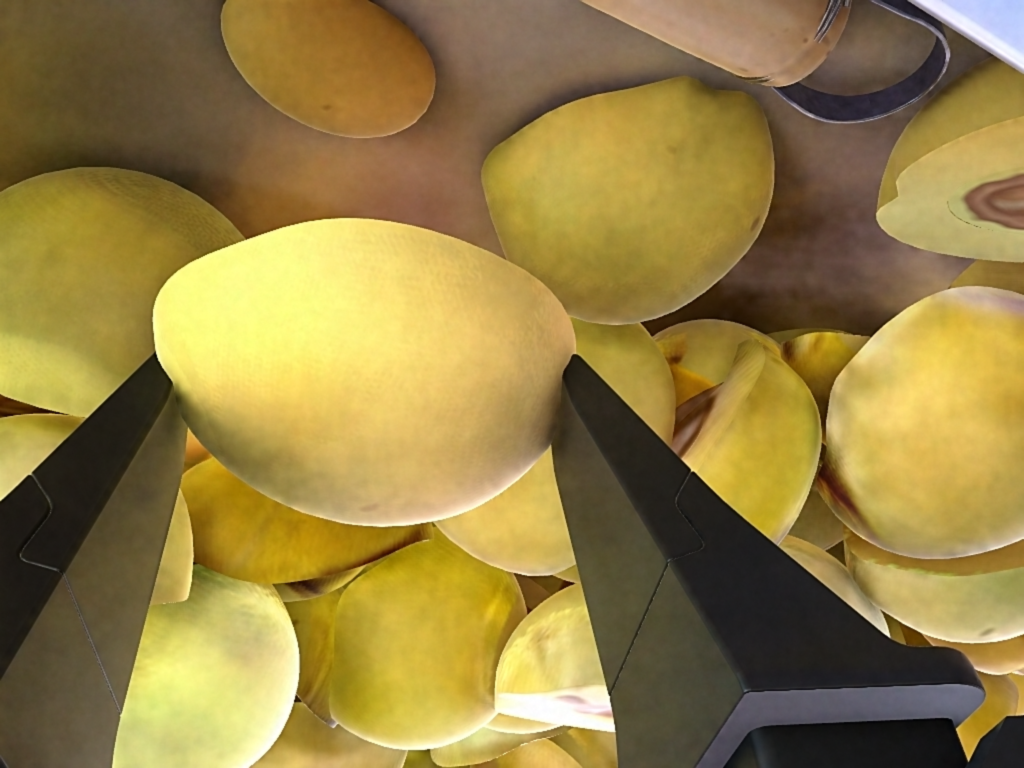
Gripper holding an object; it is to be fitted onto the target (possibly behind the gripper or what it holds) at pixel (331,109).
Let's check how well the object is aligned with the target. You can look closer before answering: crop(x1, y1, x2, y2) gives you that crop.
crop(70, 10, 660, 600)
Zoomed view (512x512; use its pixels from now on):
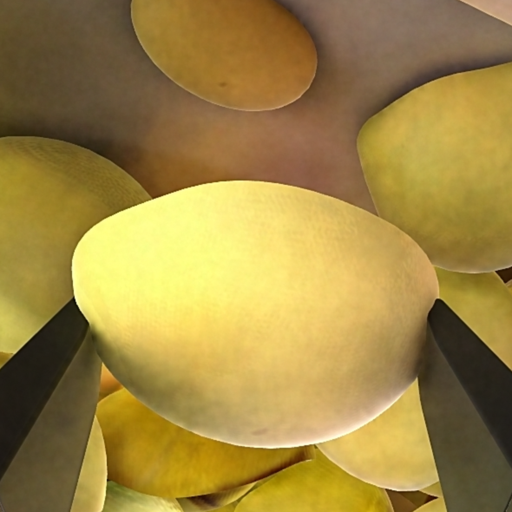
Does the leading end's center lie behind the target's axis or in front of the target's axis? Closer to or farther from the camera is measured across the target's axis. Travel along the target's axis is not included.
Behind
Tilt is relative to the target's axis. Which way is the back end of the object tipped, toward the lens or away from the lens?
Toward the lens
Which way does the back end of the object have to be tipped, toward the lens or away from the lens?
Away from the lens
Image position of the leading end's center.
(264, 291)
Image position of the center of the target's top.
(226, 86)
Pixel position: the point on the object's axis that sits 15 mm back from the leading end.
(267, 361)
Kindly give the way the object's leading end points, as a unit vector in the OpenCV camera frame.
[-0.09, -0.86, 0.50]
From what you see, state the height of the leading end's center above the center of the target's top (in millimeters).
43.2
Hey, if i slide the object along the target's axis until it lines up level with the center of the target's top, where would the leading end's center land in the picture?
(260, 109)
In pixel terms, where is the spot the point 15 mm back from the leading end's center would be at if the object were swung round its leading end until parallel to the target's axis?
(266, 364)
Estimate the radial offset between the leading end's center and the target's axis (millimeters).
9.5
